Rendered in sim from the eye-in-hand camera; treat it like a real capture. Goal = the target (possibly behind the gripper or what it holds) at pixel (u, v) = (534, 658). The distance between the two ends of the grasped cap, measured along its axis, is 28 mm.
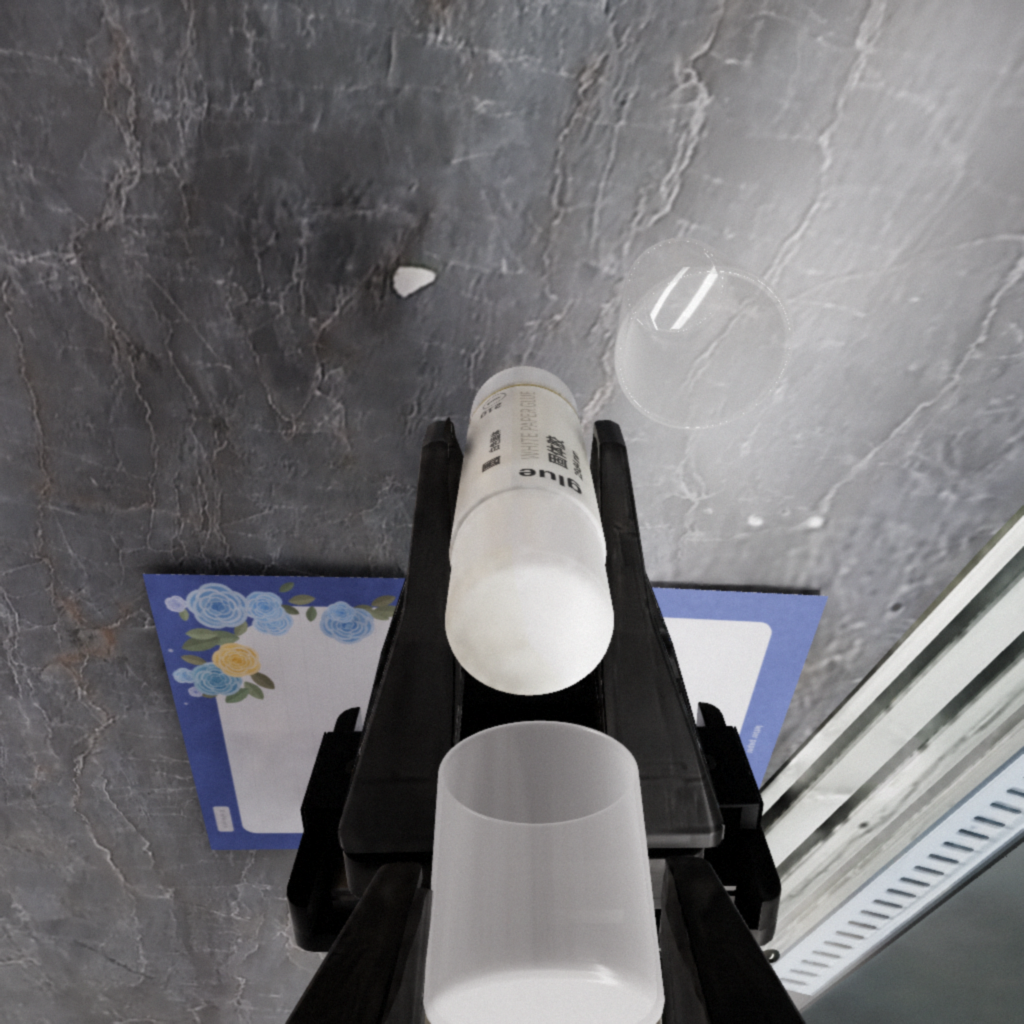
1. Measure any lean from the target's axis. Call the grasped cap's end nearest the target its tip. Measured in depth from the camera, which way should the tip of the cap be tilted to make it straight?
Away from the camera
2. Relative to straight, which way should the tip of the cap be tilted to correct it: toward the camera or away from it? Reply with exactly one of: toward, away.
away
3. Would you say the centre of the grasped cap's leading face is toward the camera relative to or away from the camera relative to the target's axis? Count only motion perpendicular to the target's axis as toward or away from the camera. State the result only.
away
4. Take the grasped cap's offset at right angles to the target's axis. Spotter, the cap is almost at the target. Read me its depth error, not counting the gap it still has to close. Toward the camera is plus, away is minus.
-8 mm
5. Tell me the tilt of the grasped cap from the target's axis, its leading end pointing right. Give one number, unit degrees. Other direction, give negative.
1
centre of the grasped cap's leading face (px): [538, 777]
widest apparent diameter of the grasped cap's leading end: 199 px
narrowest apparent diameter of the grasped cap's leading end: 106 px
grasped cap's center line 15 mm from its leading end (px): [540, 894]
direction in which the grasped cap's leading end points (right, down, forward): [0.00, -0.67, 0.74]
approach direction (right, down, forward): [-0.01, -0.58, 0.81]
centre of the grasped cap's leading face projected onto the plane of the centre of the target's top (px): [535, 700]
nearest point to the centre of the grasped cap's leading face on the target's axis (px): [536, 734]
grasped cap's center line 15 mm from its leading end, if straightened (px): [542, 887]
